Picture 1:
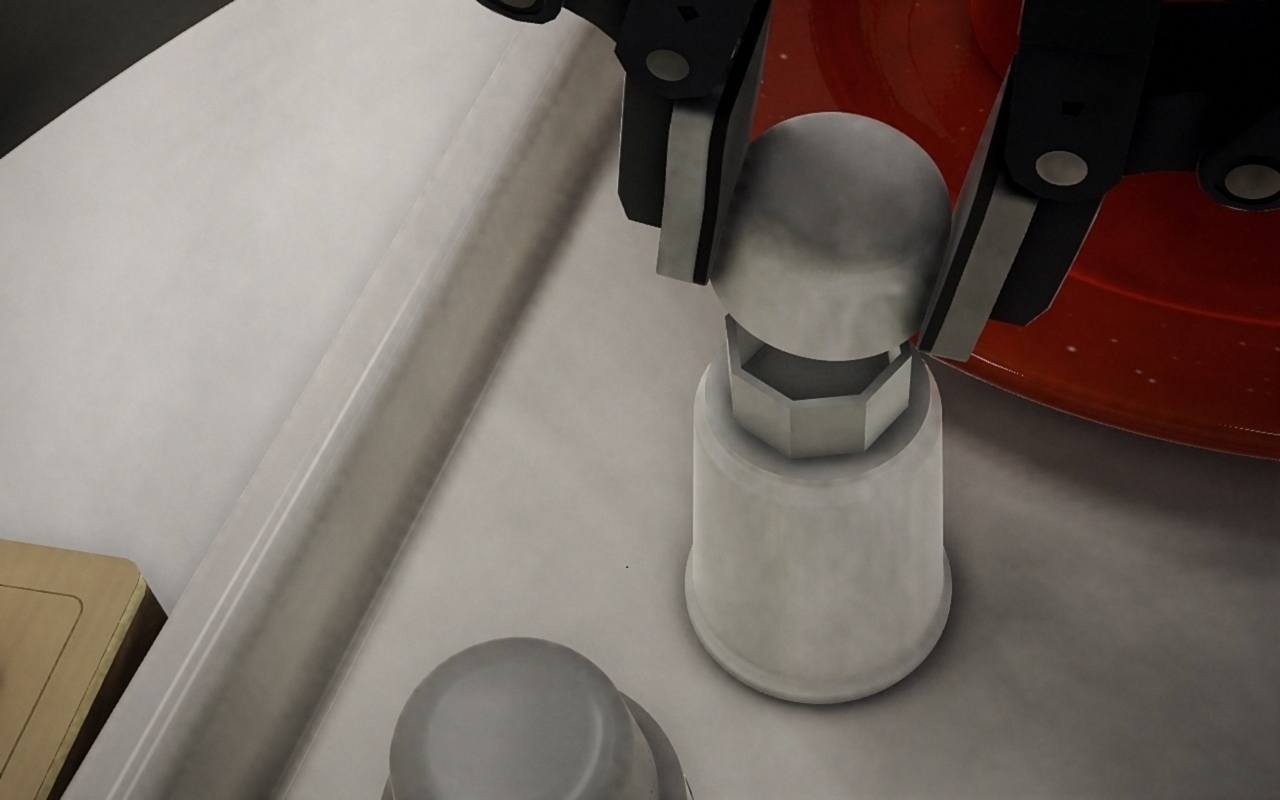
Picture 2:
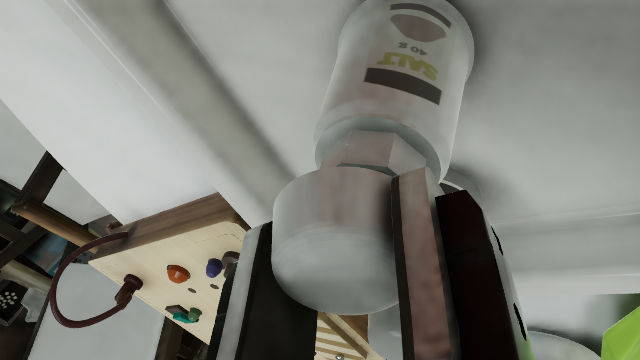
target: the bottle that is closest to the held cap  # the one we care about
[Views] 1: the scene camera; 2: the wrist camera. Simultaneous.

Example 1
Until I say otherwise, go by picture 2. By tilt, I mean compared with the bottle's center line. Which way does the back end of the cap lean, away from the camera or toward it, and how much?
Toward the camera, 3 degrees.
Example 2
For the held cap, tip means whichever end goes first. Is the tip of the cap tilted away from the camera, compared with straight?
Yes
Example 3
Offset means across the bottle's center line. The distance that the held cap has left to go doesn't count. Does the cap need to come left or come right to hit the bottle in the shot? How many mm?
Right, 3.2 mm
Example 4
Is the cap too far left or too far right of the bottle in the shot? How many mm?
Left, 3.2 mm
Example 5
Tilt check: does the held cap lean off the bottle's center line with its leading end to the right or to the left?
left
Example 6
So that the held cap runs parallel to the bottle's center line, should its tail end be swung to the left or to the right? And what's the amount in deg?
left, 10°
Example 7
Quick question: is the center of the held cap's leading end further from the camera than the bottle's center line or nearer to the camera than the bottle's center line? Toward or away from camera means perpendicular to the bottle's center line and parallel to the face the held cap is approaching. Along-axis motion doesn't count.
nearer
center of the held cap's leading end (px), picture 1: (824, 260)
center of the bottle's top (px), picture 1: (816, 335)
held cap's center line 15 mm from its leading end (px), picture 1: (843, 190)
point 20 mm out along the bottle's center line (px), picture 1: (816, 235)
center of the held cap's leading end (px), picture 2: (347, 220)
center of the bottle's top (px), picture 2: (366, 201)
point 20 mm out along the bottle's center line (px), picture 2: (348, 273)
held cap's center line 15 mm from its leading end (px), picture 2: (344, 281)
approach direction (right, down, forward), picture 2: [0.26, -0.71, 0.65]
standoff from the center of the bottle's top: 9.8 mm
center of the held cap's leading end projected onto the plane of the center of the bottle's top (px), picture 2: (356, 187)
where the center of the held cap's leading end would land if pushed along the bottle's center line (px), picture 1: (824, 308)
